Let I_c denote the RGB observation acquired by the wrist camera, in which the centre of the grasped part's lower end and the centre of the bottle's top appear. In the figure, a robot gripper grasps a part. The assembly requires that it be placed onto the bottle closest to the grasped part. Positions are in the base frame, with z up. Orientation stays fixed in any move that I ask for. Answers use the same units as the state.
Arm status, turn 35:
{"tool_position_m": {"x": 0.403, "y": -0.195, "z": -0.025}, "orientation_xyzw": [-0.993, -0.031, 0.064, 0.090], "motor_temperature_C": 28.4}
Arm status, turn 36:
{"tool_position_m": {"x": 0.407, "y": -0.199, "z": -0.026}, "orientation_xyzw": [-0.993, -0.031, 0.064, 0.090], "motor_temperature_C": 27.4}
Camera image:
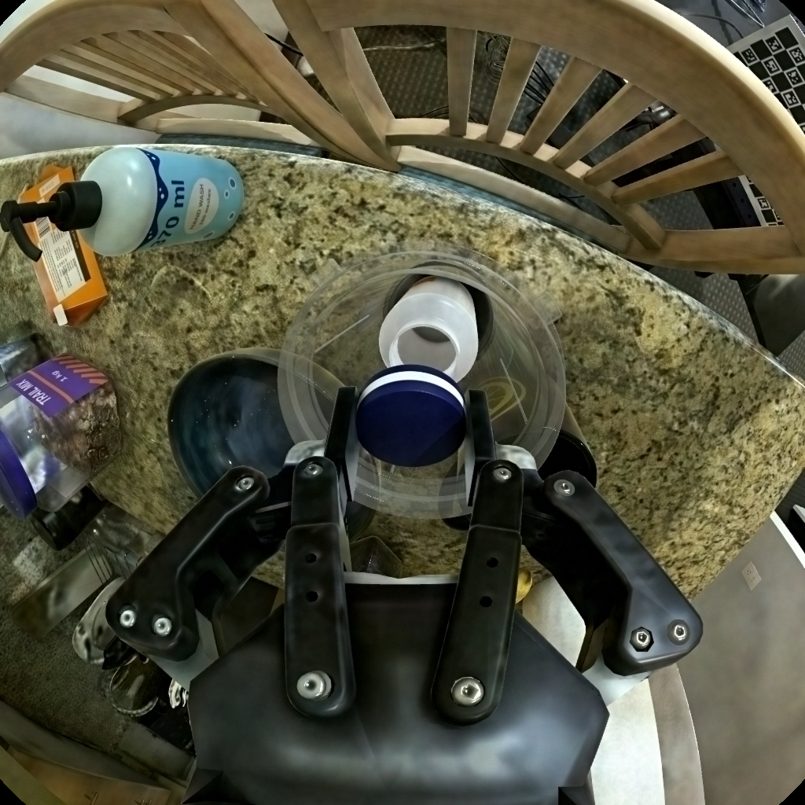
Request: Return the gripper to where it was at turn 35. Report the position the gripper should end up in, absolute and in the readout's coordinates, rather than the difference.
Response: {"x": 0.403, "y": -0.195, "z": -0.025}
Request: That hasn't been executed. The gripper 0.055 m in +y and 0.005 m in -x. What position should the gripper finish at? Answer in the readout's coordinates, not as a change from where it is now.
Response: {"x": 0.402, "y": -0.144, "z": -0.026}
